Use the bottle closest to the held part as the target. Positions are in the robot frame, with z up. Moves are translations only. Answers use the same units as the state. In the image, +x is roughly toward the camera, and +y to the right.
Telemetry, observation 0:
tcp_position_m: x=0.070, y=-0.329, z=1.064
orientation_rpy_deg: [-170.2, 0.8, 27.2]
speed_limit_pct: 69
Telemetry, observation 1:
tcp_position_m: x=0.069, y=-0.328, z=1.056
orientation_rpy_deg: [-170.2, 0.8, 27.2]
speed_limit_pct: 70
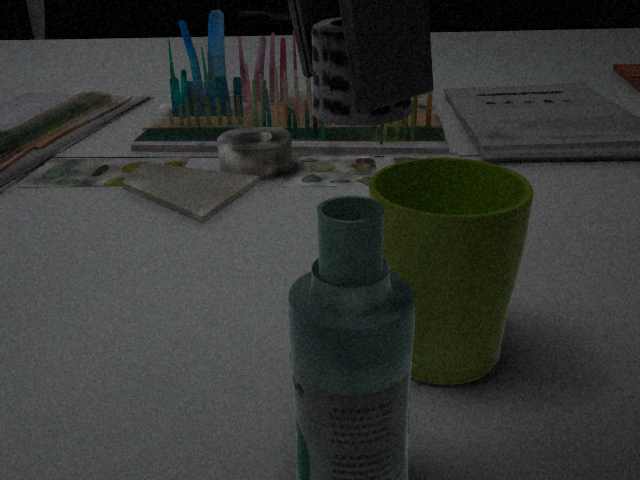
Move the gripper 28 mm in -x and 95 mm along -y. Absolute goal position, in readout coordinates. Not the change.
x=0.041, y=-0.423, z=1.056
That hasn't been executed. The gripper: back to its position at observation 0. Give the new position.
x=0.070, y=-0.329, z=1.064
